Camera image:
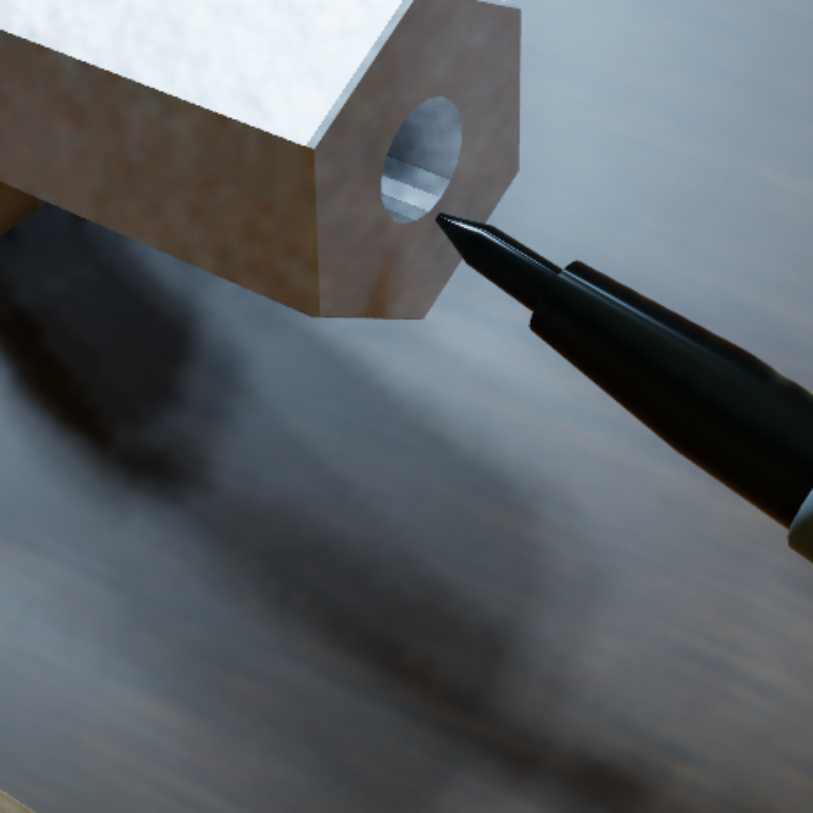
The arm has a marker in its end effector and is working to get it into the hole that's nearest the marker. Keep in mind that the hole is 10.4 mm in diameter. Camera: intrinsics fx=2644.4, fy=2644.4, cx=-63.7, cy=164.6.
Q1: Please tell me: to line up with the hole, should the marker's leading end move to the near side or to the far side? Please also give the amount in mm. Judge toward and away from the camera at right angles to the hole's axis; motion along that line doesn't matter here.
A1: 0 mm
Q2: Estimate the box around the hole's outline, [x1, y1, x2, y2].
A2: [381, 96, 461, 223]
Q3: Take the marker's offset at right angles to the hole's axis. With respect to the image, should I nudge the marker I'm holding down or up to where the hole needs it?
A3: up
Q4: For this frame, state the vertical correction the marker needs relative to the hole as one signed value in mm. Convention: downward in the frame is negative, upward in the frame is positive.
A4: +4 mm
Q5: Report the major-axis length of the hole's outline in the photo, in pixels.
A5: 133
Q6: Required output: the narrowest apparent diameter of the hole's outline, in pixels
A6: 69
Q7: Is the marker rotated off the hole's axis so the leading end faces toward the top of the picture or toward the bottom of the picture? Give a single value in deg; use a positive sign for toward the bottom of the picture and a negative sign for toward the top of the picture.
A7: -12
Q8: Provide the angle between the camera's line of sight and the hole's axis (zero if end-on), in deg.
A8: 59
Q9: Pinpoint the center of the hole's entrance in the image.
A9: [422, 160]
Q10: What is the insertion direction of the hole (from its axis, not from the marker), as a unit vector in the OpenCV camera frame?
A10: [-0.70, -0.31, 0.65]
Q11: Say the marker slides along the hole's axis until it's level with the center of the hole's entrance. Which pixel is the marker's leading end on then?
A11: [402, 202]
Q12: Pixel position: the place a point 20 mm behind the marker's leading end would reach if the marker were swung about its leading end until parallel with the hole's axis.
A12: [664, 304]
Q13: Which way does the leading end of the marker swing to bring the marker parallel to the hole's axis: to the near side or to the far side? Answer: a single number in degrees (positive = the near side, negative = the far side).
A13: -12
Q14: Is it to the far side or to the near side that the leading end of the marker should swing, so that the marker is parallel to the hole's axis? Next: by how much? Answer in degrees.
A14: 12 degrees to the far side
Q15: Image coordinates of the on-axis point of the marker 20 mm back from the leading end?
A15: [654, 363]
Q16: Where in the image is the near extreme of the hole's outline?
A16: [389, 147]
